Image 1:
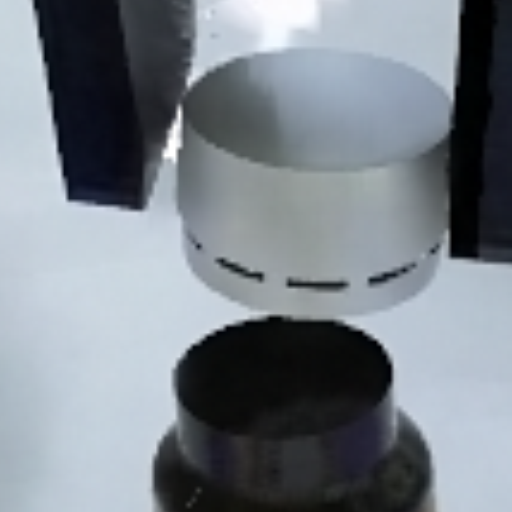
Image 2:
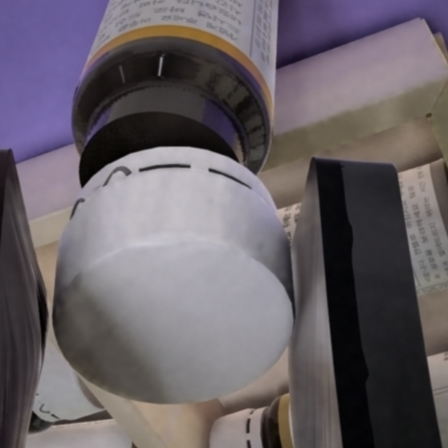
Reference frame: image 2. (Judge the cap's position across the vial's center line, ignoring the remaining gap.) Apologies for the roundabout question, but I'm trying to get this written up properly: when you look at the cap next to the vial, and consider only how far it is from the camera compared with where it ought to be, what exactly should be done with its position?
Move it farther from the camera

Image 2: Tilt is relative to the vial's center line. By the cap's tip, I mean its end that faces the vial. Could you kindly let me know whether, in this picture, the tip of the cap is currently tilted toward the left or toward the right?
The tip is tilted toward the left.

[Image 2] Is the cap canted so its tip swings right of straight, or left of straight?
Left

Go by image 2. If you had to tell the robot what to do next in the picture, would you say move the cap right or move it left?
I'd say move it left.

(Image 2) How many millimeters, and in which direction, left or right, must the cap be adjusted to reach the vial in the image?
2 mm, left

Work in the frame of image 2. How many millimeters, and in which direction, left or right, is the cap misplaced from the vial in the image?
2 mm, right
